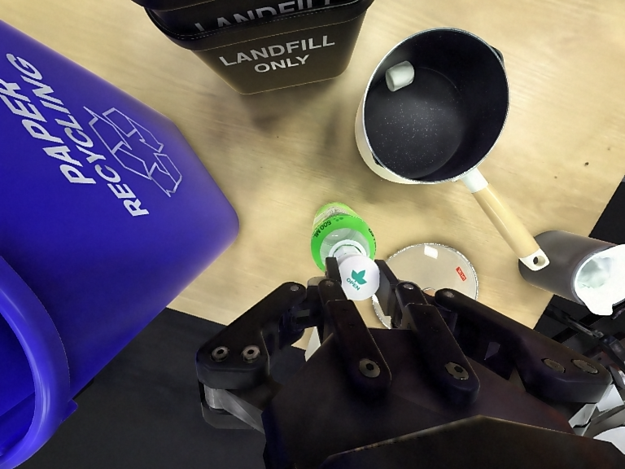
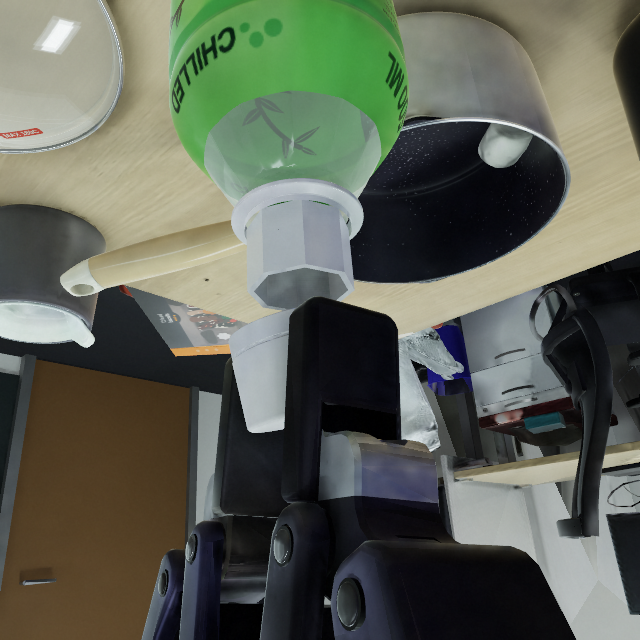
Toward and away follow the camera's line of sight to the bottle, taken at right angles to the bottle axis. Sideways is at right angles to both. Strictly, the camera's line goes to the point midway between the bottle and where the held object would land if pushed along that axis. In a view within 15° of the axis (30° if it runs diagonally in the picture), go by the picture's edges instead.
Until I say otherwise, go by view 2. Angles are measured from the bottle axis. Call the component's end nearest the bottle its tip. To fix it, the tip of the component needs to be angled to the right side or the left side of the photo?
It needs to be angled to the right side.
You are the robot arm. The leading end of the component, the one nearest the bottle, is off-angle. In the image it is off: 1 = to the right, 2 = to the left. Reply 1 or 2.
2
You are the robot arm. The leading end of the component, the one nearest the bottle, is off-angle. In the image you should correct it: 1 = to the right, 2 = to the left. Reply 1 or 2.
1
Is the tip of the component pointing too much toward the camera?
Yes
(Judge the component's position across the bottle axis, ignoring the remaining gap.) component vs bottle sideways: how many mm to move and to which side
2.2 mm, right
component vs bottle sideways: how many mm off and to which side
2.2 mm, left
